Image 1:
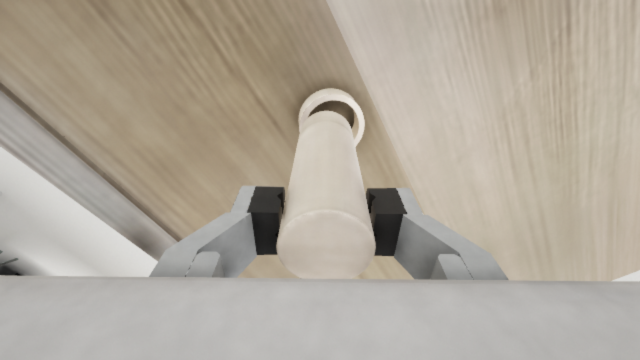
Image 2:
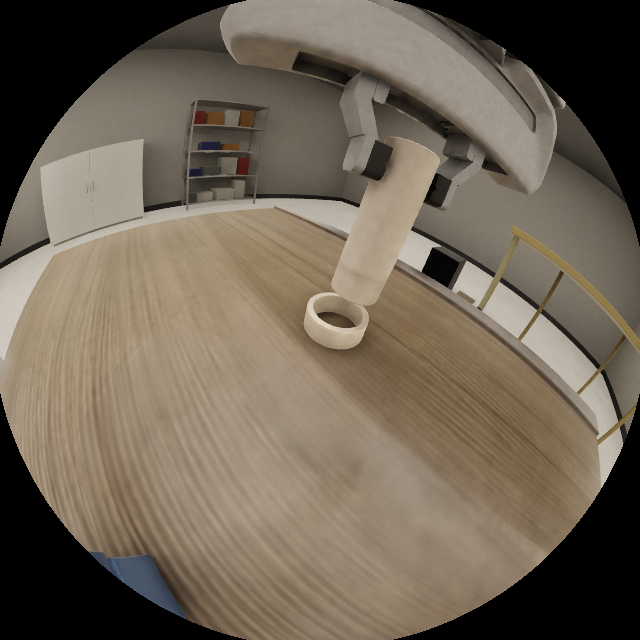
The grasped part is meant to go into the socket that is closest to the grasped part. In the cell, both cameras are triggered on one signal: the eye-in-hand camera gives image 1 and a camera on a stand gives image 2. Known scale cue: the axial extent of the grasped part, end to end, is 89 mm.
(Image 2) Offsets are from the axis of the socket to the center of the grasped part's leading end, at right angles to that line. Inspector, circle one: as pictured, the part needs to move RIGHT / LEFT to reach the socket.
Left
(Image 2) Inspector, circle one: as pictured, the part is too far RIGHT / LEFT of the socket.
Right
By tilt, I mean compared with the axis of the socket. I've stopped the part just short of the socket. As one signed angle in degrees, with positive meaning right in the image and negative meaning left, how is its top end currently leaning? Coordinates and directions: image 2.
5°
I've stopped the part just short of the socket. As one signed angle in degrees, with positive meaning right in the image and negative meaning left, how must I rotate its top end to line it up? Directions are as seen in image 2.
-5°
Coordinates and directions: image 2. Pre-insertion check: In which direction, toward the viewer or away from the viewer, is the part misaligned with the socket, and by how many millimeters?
Away from the viewer, 2.1 mm
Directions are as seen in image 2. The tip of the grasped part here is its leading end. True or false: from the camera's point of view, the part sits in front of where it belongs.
False
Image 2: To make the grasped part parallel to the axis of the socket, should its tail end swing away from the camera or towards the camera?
Towards
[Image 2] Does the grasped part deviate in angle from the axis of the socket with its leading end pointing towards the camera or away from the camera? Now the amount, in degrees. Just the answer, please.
3° towards
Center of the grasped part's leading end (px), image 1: (325, 136)
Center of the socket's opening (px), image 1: (332, 127)
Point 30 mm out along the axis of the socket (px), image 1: (339, 147)
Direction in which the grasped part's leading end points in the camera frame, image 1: [0.01, -0.51, 0.86]
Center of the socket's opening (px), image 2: (338, 310)
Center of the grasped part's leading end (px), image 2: (353, 291)
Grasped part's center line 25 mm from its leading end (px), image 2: (369, 254)
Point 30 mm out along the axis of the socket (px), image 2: (351, 268)
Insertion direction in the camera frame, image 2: [-0.19, 0.77, 0.61]
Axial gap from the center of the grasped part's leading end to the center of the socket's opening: 15.1 mm
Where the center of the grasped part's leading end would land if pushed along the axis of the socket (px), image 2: (347, 311)
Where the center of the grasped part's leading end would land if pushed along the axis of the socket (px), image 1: (323, 126)
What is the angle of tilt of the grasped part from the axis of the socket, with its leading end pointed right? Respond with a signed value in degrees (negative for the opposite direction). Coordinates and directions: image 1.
6
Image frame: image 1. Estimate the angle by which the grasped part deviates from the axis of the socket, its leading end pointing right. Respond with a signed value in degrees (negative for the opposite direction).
6
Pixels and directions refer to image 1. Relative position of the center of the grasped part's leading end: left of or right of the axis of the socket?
Left
